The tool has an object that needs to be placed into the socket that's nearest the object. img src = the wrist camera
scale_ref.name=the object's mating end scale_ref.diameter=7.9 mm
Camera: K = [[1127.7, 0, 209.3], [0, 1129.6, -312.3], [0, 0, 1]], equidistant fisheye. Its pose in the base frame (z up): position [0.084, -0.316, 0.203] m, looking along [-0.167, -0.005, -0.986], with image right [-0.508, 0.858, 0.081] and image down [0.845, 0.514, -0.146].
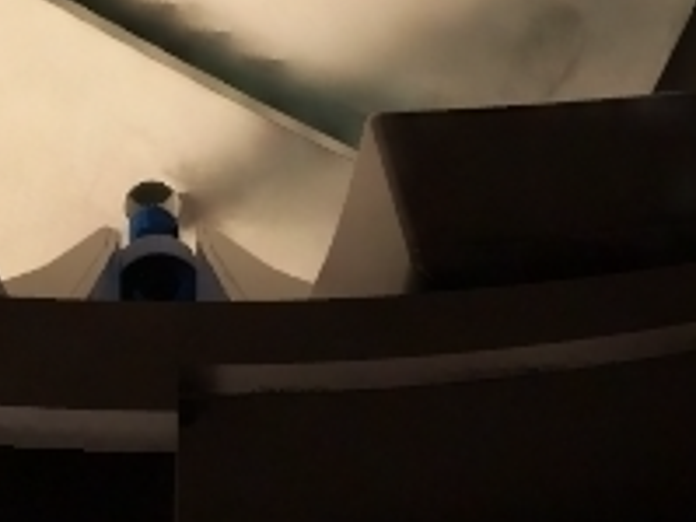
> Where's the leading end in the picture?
(153, 227)

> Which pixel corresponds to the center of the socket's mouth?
(152, 206)

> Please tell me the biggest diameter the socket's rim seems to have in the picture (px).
54

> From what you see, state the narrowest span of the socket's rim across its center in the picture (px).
49

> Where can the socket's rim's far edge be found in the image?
(154, 231)

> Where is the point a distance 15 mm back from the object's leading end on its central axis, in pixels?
(156, 260)

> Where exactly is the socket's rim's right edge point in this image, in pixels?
(179, 203)

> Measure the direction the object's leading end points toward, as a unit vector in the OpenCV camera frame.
[-0.08, 0.13, 0.99]

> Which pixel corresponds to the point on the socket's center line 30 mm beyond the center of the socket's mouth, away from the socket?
(159, 269)

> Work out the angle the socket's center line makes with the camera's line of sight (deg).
18

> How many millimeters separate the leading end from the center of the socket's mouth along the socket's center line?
5.0 mm

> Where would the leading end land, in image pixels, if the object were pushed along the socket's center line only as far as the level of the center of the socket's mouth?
(152, 217)

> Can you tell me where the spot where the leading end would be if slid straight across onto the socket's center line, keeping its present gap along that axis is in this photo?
(153, 215)

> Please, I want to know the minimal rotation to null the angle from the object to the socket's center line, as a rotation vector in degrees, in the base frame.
[0, -1, 0]

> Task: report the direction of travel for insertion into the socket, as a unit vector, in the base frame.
[0.00, 0.00, -1.00]

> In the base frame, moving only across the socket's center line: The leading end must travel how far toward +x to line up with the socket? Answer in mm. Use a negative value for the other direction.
-1.8

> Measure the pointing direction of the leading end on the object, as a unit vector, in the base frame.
[-0.01, 0.00, -1.00]

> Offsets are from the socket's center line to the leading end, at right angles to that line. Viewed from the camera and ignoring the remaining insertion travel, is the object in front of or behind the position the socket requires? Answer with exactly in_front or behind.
behind

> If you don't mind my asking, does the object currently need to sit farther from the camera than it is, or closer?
closer

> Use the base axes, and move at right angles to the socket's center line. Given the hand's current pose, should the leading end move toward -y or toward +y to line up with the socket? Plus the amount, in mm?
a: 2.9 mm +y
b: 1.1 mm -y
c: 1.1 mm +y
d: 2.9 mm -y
b
